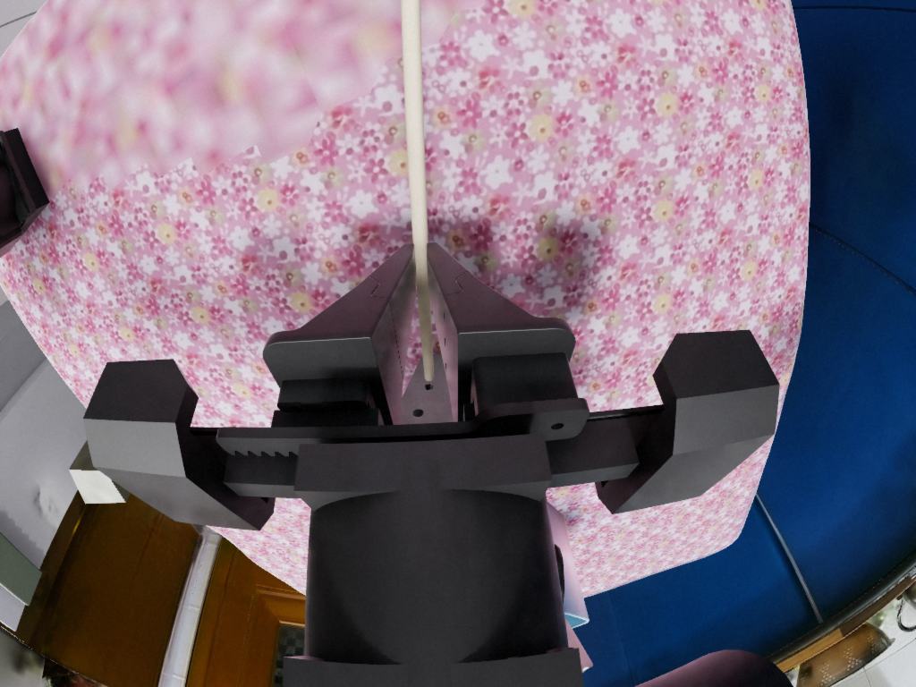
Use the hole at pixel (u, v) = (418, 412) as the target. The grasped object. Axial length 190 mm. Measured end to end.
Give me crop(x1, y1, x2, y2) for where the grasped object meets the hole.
crop(380, 310, 500, 430)
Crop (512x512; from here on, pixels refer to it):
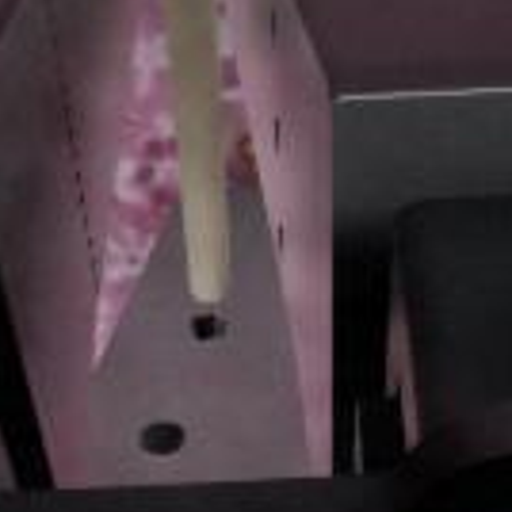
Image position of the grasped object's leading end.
x=210, y=291
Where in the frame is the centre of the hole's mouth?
x=161, y=438
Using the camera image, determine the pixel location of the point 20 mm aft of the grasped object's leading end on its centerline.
x=200, y=143
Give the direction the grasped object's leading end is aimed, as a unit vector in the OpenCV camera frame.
[0.01, 0.82, 0.57]
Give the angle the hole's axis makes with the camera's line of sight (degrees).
46.7
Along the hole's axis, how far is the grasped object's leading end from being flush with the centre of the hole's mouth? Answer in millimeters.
19.8 mm
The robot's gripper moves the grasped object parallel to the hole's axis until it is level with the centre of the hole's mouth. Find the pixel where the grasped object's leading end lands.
x=221, y=422
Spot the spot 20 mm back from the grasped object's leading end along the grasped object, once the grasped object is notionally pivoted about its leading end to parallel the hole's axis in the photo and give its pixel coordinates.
x=198, y=141
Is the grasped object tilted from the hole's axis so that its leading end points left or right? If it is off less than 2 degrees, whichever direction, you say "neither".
neither
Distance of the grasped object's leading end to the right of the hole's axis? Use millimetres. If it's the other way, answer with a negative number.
7.2
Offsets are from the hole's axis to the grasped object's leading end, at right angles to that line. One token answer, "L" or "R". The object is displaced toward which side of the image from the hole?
R
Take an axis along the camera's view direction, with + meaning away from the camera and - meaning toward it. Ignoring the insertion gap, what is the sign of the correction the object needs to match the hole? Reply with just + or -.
-
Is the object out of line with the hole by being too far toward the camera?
No
